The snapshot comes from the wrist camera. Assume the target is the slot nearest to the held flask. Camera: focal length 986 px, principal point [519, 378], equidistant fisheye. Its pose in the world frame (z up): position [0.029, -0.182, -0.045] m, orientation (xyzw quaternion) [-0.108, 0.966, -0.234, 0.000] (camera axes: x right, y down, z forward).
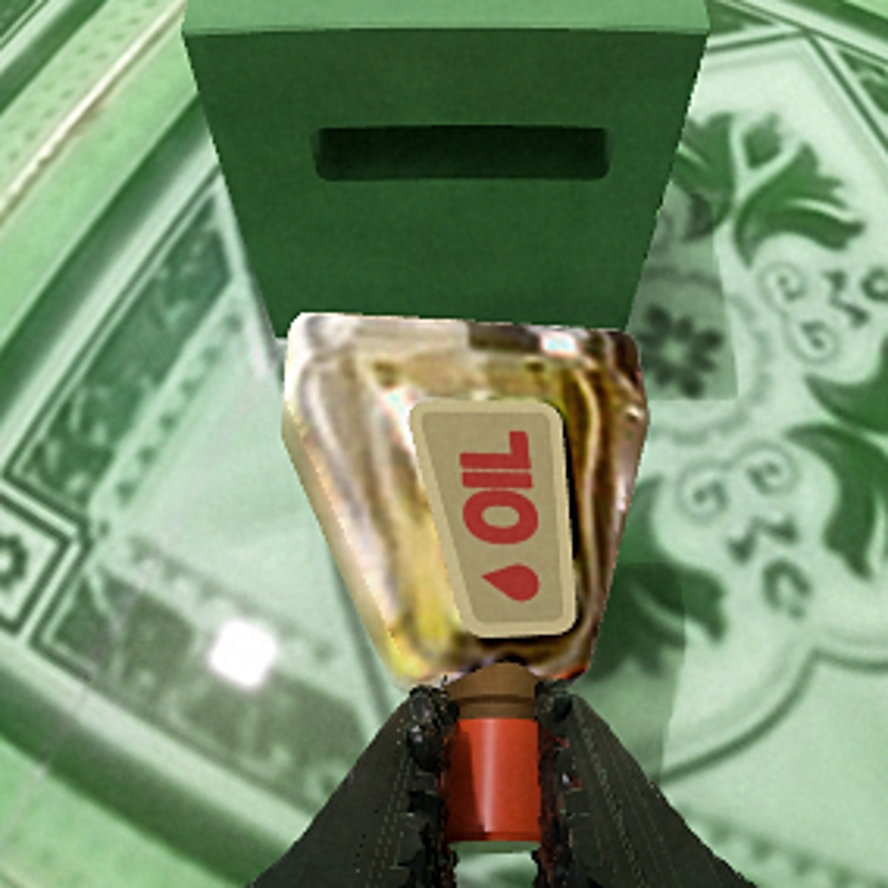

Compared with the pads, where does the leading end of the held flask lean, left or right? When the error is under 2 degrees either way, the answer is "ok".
Left
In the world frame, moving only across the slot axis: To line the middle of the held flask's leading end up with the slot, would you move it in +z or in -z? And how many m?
-z, 0.008 m
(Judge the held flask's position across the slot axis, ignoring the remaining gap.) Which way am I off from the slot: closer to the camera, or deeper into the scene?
Closer to the camera.
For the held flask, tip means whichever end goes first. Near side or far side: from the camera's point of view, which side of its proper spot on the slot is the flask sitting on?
Near side
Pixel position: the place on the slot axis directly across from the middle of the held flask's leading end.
[463, 370]
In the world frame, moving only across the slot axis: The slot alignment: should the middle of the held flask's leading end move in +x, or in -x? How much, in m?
0.000 m
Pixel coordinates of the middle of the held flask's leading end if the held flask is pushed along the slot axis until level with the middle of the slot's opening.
[461, 117]
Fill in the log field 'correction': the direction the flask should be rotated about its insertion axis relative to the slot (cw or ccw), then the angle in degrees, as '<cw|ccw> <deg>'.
ccw 11
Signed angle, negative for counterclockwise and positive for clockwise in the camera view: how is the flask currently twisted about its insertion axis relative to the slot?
11°
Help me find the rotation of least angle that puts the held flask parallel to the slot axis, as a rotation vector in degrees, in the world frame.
[-7, -2, -4]
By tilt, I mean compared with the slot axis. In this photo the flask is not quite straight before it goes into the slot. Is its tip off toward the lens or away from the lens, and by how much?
Away from the lens, 7°
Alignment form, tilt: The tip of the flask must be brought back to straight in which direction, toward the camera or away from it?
The tip must be brought back 7° toward the camera.
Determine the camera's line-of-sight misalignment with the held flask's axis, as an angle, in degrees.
54 degrees
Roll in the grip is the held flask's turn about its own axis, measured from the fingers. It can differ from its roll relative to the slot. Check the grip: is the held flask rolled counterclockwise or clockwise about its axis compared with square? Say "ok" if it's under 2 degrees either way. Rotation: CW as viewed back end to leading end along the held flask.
Clockwise
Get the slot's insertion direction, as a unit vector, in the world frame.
[0.24, -0.97, 0.00]
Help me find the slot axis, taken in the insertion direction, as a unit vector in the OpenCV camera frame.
[-0.03, -0.89, 0.45]
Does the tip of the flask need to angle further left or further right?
Further right
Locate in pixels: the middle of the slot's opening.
[462, 153]
